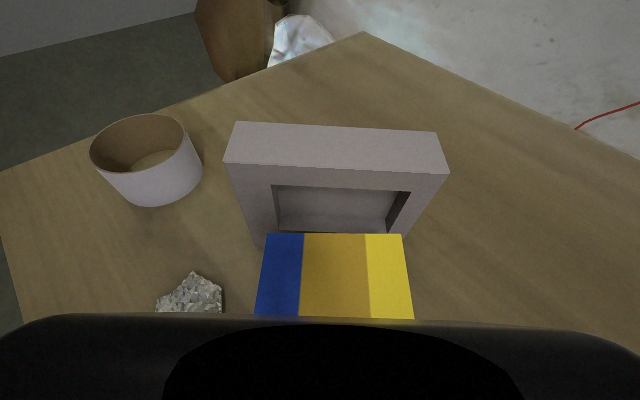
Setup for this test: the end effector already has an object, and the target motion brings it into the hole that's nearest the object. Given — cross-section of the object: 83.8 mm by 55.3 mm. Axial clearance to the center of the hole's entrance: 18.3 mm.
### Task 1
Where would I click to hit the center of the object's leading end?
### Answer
(333, 250)
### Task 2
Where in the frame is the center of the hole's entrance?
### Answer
(336, 213)
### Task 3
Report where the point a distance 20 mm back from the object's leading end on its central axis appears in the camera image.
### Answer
(333, 278)
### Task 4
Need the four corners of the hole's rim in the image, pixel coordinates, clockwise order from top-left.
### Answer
(270, 184), (411, 191), (387, 234), (278, 229)
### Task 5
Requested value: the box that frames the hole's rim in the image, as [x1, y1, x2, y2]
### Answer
[270, 184, 411, 234]
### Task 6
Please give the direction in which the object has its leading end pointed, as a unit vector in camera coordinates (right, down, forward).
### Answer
[0.04, -0.83, 0.56]
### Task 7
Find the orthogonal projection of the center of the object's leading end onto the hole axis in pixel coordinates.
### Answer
(337, 237)
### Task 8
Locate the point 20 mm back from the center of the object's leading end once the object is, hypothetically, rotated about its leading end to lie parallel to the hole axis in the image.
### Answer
(333, 278)
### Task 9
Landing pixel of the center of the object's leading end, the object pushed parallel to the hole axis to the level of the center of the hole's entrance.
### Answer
(333, 228)
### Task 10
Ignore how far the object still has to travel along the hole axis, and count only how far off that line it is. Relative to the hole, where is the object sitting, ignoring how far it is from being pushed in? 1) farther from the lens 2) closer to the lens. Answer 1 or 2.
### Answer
1
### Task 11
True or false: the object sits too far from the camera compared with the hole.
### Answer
True
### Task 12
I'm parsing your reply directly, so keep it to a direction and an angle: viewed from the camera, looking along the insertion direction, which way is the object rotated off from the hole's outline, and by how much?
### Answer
counterclockwise 6°
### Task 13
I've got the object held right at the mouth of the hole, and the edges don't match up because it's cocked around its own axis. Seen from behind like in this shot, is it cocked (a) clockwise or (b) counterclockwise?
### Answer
b
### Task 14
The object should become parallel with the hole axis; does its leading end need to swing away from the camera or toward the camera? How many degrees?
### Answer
Away, 1°
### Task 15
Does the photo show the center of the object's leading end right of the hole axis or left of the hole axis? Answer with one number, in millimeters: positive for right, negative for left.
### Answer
-3
